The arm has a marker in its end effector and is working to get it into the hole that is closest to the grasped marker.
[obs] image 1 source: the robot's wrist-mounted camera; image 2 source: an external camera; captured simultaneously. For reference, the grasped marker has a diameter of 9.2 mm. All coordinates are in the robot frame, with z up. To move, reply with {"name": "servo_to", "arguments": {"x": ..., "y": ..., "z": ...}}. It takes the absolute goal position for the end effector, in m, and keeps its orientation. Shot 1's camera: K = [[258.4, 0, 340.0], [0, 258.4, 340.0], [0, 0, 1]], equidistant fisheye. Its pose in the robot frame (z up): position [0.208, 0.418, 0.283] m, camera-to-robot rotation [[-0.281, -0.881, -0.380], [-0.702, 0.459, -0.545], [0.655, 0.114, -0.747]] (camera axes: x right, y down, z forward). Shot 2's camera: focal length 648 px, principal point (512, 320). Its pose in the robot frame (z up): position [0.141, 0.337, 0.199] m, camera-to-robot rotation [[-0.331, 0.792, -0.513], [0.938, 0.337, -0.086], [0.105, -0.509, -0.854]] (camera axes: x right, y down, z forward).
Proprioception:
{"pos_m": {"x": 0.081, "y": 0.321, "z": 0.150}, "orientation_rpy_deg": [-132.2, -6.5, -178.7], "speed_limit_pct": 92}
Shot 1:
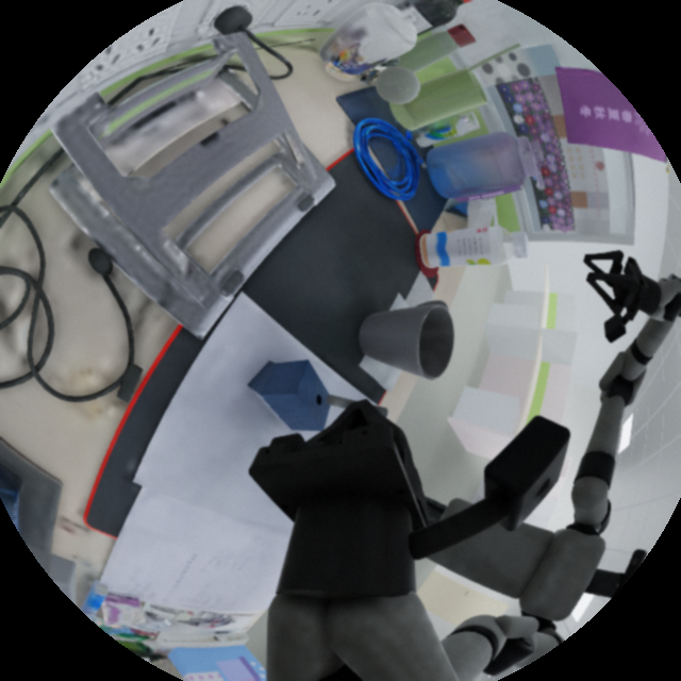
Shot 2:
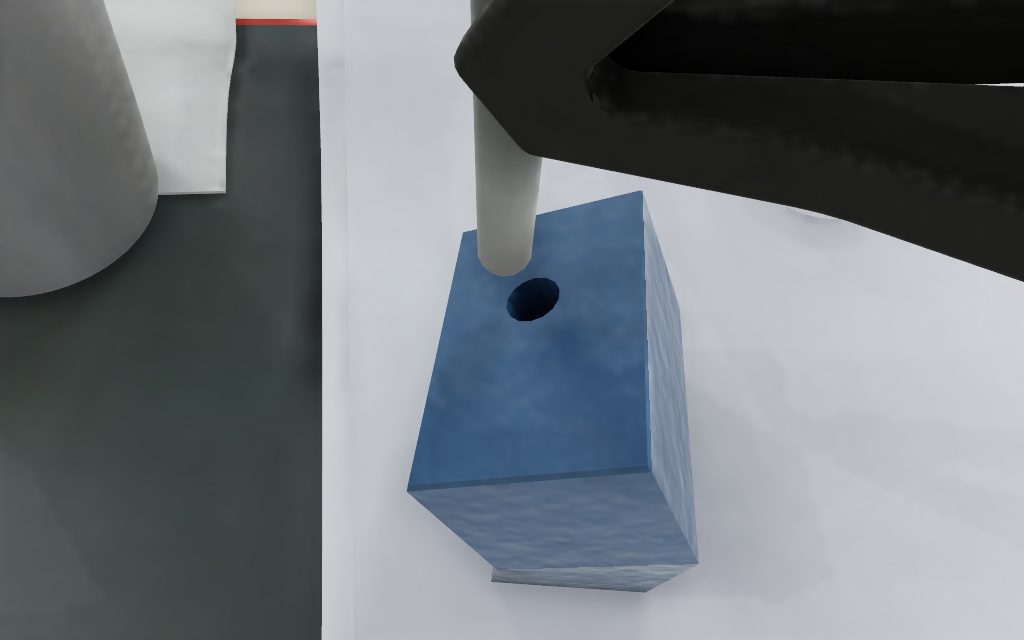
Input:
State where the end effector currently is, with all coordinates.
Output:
{"x": 0.081, "y": 0.321, "z": 0.150}
